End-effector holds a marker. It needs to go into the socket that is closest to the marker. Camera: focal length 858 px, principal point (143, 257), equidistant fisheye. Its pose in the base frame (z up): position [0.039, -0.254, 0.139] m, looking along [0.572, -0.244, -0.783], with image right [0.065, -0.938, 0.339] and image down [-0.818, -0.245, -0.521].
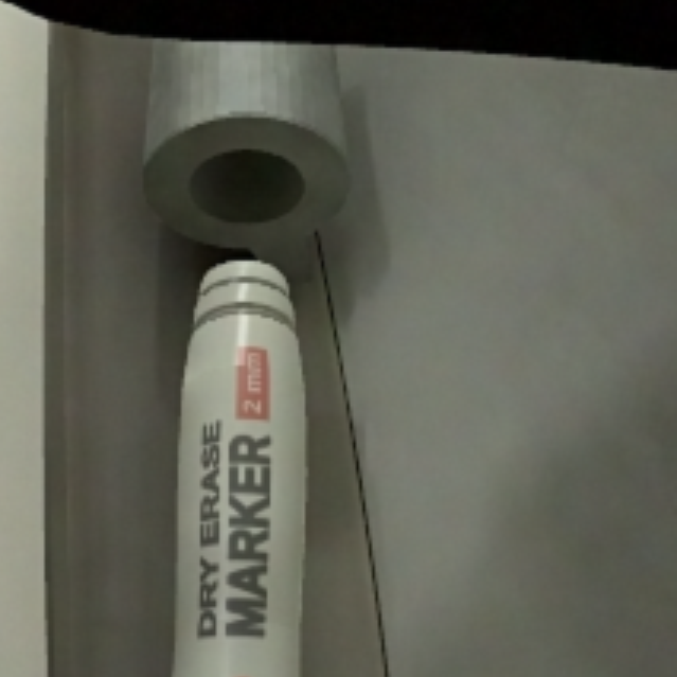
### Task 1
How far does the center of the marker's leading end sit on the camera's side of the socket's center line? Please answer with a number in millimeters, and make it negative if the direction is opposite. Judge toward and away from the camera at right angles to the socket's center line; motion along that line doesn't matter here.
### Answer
0.7
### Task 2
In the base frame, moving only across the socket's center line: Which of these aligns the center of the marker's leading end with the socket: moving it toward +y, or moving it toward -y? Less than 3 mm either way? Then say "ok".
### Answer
ok
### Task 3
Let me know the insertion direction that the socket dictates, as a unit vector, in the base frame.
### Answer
[1.00, 0.00, 0.00]
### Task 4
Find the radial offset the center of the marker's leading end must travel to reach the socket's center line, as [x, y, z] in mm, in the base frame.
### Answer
[0.0, -0.8, -0.4]
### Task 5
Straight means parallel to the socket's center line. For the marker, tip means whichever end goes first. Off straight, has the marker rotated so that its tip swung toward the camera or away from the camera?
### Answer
Away from the camera
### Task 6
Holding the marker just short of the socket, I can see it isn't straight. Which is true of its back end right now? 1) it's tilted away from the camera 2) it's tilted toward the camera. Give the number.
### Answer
2
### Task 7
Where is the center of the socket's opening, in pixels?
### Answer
(246, 188)
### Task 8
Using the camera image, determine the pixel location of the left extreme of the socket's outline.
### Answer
(188, 189)
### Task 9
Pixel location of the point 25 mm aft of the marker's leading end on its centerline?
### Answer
(243, 437)
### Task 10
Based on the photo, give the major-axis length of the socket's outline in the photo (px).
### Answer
115
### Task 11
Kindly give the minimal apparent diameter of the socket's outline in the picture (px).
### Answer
74
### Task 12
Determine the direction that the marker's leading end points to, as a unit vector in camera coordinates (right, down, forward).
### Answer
[0.07, -0.77, 0.63]
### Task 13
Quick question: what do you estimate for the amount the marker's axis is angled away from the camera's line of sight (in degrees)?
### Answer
53
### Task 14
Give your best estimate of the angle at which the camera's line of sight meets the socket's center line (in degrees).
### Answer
50
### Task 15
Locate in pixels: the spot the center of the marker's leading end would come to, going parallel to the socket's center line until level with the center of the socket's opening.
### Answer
(243, 185)
